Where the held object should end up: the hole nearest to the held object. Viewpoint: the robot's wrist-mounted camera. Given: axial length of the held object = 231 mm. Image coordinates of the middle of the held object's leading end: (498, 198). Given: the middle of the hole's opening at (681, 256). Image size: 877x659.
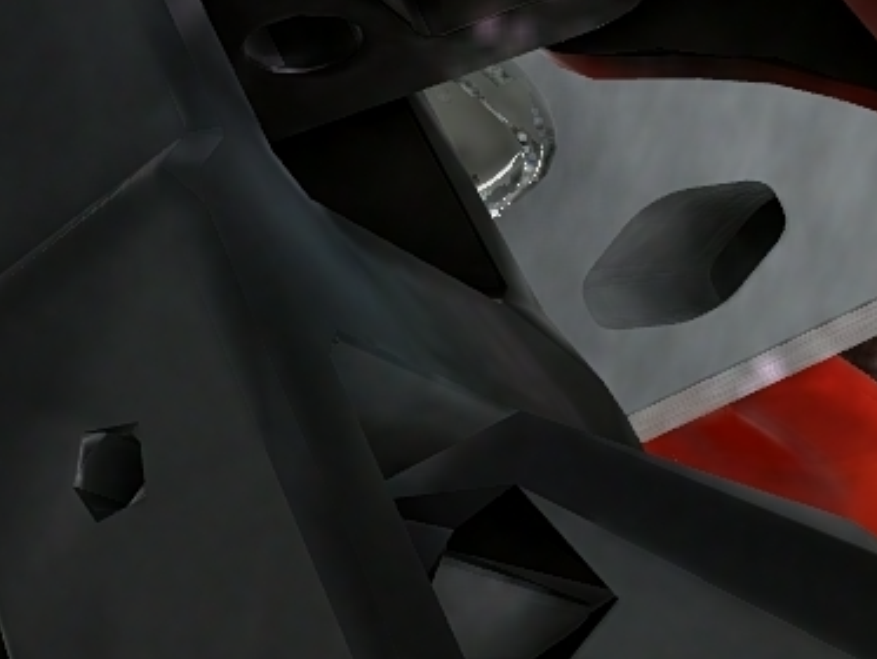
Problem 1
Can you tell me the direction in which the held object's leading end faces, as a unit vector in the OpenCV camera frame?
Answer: [0.51, 0.47, 0.72]
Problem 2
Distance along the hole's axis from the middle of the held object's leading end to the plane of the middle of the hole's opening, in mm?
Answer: 18.0 mm
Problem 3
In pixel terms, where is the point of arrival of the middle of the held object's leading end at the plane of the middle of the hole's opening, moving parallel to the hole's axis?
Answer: (584, 196)
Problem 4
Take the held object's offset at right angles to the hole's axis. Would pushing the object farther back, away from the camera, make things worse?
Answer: Yes
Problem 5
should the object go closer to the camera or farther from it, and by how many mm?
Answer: closer to the camera, 10.0 mm
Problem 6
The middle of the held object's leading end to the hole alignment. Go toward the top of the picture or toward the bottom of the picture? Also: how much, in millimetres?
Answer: 6.5 mm down
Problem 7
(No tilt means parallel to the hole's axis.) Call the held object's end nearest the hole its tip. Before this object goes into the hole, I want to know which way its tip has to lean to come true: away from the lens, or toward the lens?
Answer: Away from the lens
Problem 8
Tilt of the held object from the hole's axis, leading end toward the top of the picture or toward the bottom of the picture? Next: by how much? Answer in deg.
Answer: 24 deg down
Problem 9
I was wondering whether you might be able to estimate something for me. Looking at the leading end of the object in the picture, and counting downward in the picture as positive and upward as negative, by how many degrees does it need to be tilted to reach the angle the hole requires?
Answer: -24°
